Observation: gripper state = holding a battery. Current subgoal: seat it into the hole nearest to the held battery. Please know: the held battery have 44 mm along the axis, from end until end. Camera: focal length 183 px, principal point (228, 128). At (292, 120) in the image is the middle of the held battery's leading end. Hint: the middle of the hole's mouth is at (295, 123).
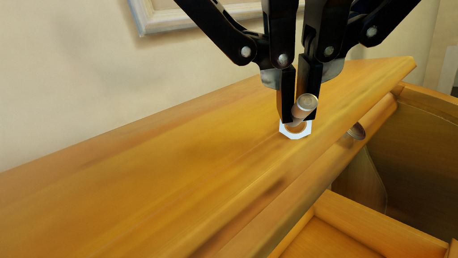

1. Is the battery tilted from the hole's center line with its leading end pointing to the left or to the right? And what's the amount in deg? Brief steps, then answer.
Leading end at (292, 120)
30 mm back along its center line: (301, 108)
If it were straight, that would be at (292, 122)
The difference has a component of 9.4 px to the right
At about 1.8 px/mm, that's 9.4 / 1.8 = 5.2 mm
Its tail end leans asin(5.2 / 30) = 10° that way, so its leading end points to the left
Final answer: Left, 10°
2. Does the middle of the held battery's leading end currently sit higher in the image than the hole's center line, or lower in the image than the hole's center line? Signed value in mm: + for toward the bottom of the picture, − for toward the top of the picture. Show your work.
Leading end at (292, 120), hole at (295, 123)
Gap along the axis ≈ 3.8 mm
Pushed straight in, it lands at (292, 120)
Its miss has a component of 3.2 px toward the top of the picture
Scale that way ≈ 1.31 px/mm
Offset = 3.2 / 1.31 = 2.4 mm
Final answer: -2.4
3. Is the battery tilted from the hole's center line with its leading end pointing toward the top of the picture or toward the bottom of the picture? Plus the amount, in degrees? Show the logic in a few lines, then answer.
Leading end at (292, 120)
30 mm back along its center line: (301, 108)
If it were straight, that would be at (292, 122)
The difference has a component of 13.1 px toward the top of the picture
At about 1.7 px/mm, that's 13.1 / 1.7 = 7.7 mm
Its tail end leans asin(7.7 / 30) = 15° that way, so its leading end points toward the bottom of the picture
Final answer: Down, 15°
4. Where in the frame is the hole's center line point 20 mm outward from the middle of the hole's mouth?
(295, 125)
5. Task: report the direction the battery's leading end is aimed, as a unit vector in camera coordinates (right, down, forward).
[0.15, 0.19, 0.97]
